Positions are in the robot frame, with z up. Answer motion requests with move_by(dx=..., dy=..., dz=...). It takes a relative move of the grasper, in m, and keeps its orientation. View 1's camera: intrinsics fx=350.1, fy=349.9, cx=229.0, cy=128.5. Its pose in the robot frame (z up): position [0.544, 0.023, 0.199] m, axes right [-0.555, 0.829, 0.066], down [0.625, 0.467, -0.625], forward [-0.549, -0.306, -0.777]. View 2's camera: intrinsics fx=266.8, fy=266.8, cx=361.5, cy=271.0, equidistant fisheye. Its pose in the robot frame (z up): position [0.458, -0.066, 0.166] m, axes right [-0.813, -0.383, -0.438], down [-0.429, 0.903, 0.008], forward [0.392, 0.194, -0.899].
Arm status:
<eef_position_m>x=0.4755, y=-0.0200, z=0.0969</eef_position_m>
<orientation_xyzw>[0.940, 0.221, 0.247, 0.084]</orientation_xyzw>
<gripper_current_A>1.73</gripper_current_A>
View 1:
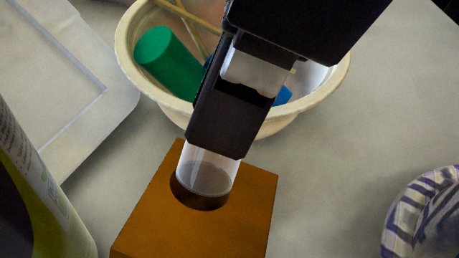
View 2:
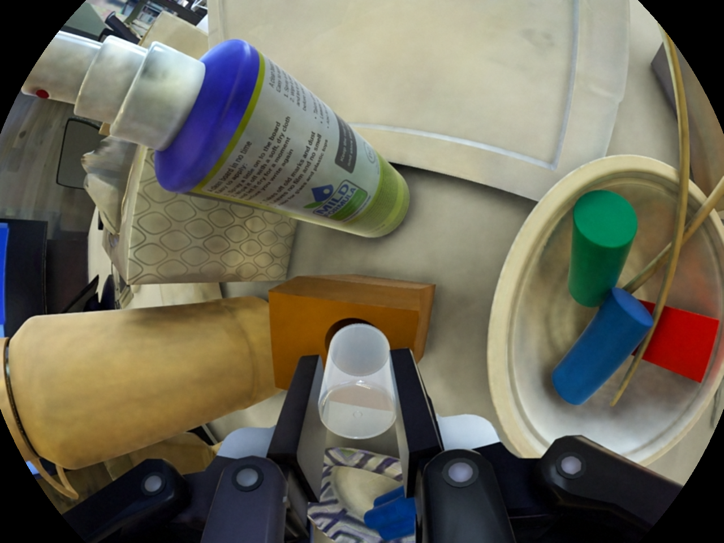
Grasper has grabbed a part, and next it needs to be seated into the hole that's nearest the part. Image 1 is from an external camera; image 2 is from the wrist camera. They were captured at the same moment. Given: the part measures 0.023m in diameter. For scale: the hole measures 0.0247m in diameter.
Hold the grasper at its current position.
move_by(dx=0.0000, dy=0.0000, dz=0.0000)
